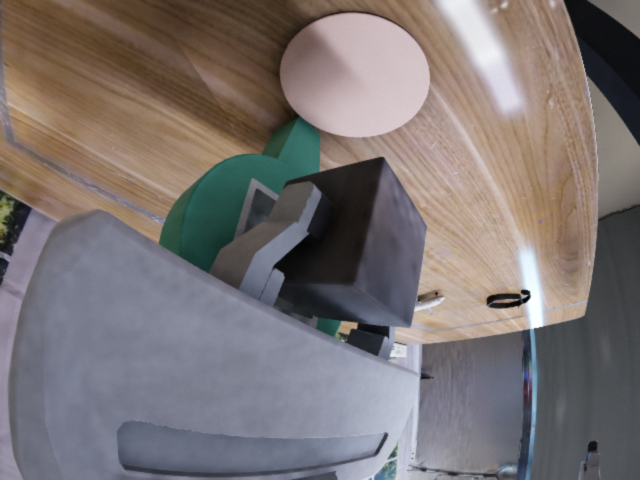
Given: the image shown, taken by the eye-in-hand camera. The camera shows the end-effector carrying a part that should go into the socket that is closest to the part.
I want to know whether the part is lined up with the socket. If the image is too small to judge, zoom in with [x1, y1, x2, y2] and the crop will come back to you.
[150, 100, 450, 400]
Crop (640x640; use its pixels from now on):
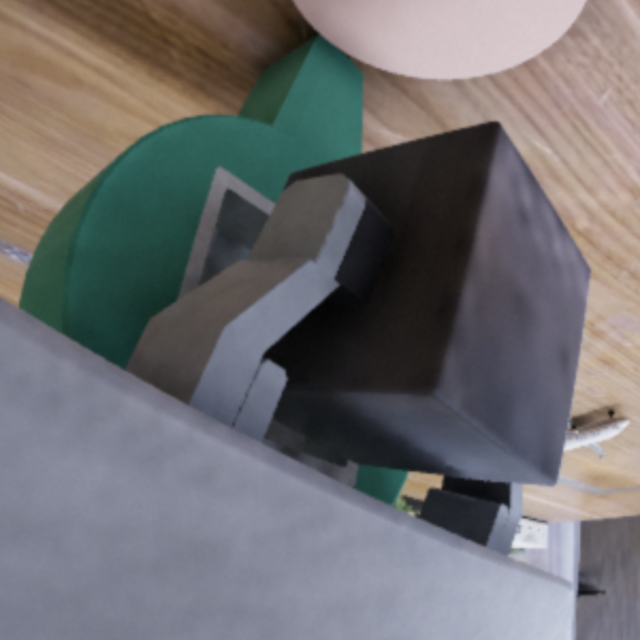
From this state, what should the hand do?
Tilt the part's back end 9.9 degrees toward the top of the picture, pivoting on its leading end. Twist it 4.0 degrees anticlockwise, as seen from its back end. Then push it straight in.
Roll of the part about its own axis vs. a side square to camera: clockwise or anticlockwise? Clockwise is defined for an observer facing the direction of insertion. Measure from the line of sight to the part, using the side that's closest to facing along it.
Clockwise
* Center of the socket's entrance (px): [286, 332]
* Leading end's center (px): [322, 324]
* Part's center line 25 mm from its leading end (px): [407, 321]
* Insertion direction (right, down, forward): [-0.75, 0.23, 0.62]
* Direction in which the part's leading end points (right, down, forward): [-0.77, 0.06, 0.64]
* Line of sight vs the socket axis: 44.1 degrees
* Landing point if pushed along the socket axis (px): [286, 335]
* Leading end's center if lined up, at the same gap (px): [323, 321]
